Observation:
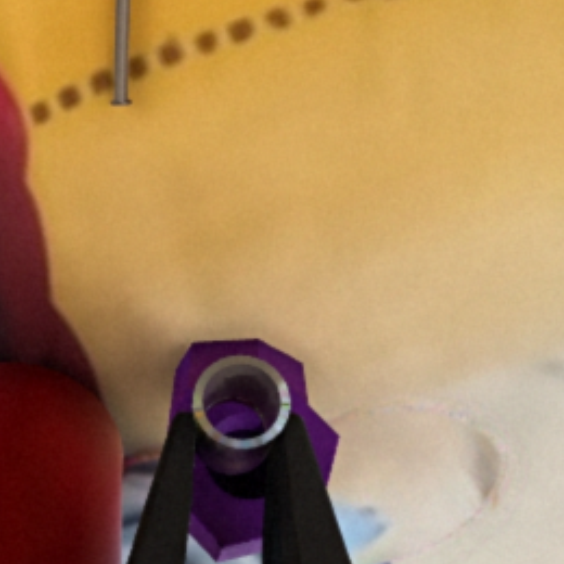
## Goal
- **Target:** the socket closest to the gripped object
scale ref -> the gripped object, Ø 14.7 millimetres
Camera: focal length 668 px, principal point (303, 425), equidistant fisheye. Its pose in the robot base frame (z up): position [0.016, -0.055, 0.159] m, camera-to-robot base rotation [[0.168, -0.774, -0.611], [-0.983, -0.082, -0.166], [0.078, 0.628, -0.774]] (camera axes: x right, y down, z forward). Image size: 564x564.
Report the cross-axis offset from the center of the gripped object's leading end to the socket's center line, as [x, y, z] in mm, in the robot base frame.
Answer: [-0.3, -4.3, 0.5]

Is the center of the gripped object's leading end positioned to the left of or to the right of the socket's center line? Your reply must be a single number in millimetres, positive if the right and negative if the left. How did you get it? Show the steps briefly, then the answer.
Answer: Leading end at (231, 434), socket at (249, 455)
Gap along the axis ≈ 10.5 mm
Pushed straight in, it lands at (228, 450)
Its miss has a component of 22.1 px to the left
Scale that way ≈ 5.15 px/mm
Offset = 22.1 / 5.15 = 4.3 mm
Answer: -4.3

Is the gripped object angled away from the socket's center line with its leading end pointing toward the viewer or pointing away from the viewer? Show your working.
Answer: If it were straight, the gripped object would be seen about 18° from end-on
It's seen about 15° from end-on
Its rear end leans 18 - 15 = 3° toward the viewer, so its leading end points away from the viewer
Answer: away

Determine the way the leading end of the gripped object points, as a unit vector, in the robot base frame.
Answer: [-0.81, 0.00, -0.58]

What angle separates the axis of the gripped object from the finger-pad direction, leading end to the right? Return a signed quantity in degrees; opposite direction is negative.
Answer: 1
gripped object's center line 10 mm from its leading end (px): (236, 418)
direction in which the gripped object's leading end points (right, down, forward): [-0.18, 0.26, 0.95]
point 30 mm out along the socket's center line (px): (268, 401)
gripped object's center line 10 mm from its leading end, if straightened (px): (236, 415)
